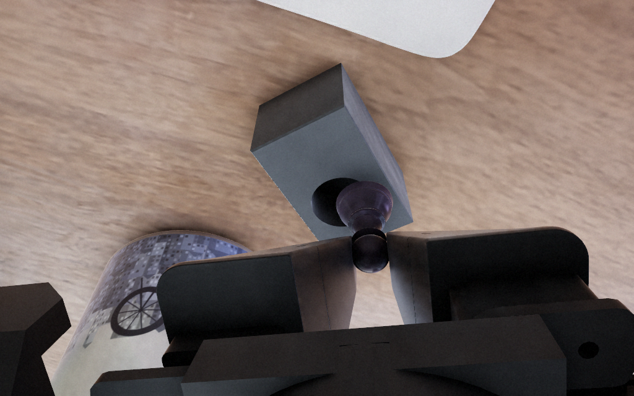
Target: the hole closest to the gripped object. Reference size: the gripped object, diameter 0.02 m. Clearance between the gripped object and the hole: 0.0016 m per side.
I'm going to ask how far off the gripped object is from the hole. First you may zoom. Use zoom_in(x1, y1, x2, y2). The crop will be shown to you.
zoom_in(270, 130, 480, 340)
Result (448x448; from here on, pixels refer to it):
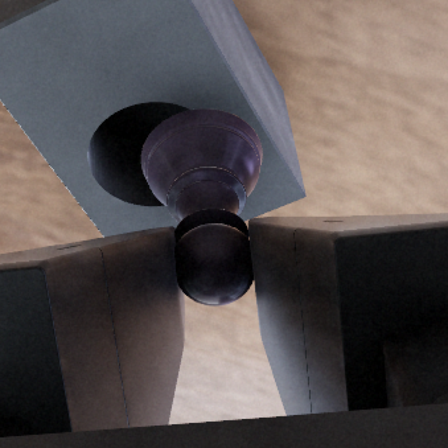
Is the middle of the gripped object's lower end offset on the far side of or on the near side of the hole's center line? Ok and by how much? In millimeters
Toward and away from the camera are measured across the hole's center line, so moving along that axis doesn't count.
Near side, 4.7 mm
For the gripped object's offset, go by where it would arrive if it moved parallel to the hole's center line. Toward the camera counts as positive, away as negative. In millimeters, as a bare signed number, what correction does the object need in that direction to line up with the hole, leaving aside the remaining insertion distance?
-4.7
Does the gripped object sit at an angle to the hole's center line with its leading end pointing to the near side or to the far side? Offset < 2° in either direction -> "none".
none
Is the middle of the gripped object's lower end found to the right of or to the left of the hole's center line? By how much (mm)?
Right, 7.9 mm
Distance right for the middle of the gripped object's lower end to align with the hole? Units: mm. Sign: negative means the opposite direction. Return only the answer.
-7.9
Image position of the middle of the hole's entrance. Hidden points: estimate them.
[154, 156]
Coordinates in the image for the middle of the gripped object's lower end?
[201, 157]
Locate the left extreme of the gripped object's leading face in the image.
[141, 162]
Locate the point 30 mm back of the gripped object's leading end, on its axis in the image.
[216, 285]
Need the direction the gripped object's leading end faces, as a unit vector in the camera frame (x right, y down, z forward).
[0.00, -0.61, 0.80]
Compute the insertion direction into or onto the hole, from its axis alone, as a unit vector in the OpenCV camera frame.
[0.01, -0.61, 0.79]
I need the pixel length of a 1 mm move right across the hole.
5.8
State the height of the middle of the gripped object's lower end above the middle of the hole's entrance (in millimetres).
7.1 mm
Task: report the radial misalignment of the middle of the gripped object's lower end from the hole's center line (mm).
9.2 mm
